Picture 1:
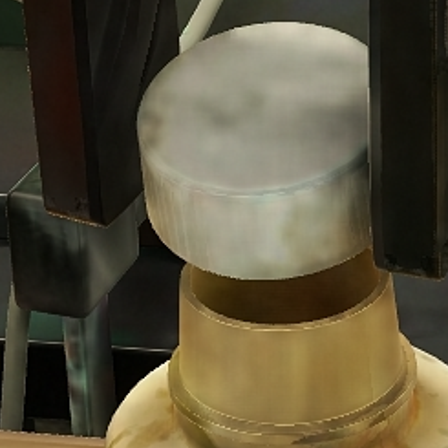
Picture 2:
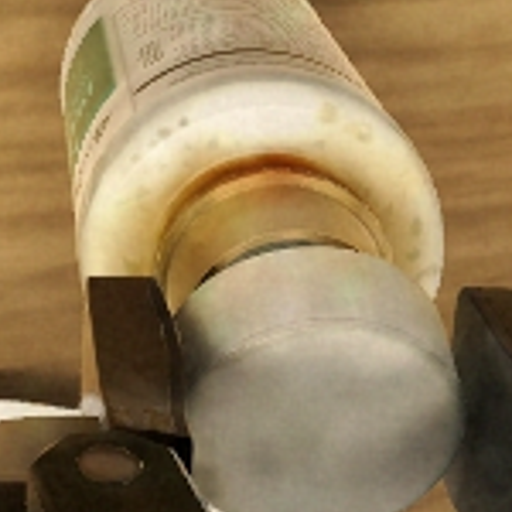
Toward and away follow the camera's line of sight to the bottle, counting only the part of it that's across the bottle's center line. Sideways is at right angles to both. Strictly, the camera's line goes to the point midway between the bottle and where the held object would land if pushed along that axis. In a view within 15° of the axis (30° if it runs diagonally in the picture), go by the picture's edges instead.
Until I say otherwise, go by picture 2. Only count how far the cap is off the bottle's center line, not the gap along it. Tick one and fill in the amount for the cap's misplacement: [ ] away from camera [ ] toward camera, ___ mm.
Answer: Toward camera, 1.8 mm
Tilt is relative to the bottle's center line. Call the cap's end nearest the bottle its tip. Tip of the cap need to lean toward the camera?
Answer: No
